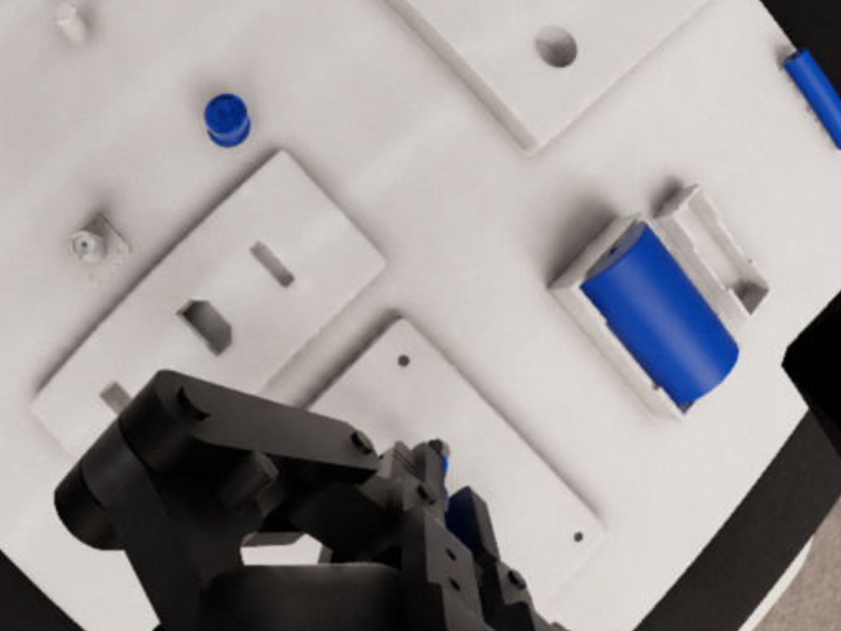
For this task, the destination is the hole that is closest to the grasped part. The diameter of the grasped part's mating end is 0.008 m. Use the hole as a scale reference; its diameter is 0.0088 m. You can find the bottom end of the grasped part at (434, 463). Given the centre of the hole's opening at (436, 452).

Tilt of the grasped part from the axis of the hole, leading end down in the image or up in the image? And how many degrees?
Can't tell exactly from this view: probably between 39.0° up and 12.0° down. I'd look again from closer, or from another side.

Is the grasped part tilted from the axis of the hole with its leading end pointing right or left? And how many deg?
Unclear from this view: somewhere between 14.0° left and 36.0° right. A closer look or another angle would help.

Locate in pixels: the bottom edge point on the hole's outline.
(436, 465)

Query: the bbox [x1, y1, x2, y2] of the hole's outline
[423, 438, 450, 465]

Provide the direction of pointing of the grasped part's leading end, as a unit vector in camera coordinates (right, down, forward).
[0.08, -0.26, 0.96]

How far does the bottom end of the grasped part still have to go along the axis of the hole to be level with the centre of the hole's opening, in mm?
14 mm

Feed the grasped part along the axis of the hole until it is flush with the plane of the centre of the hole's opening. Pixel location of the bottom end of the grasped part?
(424, 453)

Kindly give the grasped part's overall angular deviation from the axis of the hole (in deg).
24.7°
